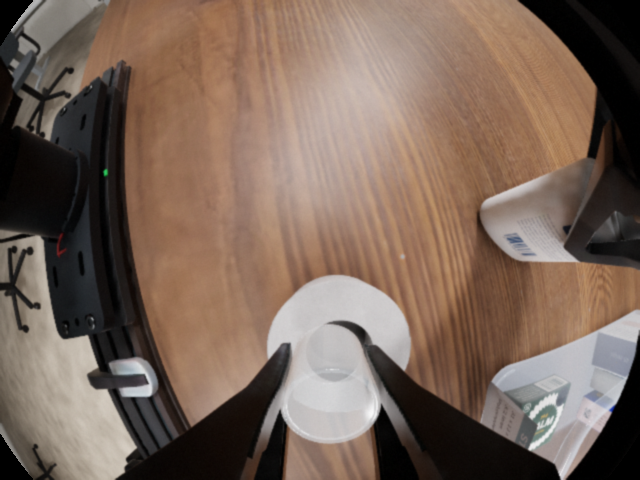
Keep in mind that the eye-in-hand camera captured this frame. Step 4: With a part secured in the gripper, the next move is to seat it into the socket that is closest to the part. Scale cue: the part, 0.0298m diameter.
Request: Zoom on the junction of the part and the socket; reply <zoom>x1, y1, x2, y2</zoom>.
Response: <zoom>240, 270, 410, 440</zoom>
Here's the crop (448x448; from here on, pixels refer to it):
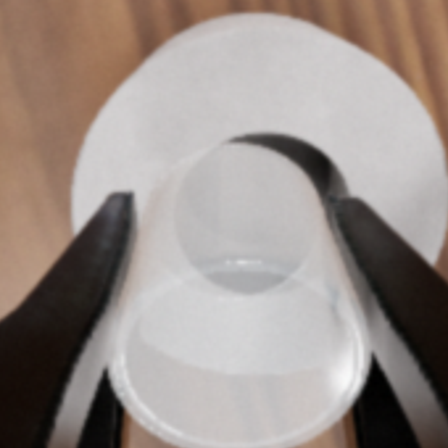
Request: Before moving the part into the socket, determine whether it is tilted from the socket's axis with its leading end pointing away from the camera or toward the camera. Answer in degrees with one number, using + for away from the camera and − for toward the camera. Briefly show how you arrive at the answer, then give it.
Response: If it were straight, the part would be seen about 21° from end-on
It's seen about 24° from end-on
Its rear end leans 24 - 21 = 3° away from the camera, so its leading end points toward the camera
Answer: -3
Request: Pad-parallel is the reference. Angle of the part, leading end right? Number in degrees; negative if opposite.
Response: 0
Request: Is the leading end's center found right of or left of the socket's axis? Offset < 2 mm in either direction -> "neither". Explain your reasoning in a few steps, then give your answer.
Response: Leading end at [233, 225], socket at [263, 217]
Gap along the axis ≈ 3.7 mm
Pushed straight in, it lands at [233, 217]
Its miss has a component of 29.9 px left
Scale that way ≈ 5.84 px/mm
Offset = 29.9 / 5.84 = 5.1 mm
Answer: Left
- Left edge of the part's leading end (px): [144, 231]
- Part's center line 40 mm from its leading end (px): [239, 361]
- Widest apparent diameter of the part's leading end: 178 px
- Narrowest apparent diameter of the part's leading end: 157 px
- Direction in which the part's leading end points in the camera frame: [0.02, 0.03, 1.00]
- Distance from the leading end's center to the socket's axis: 5.1 mm
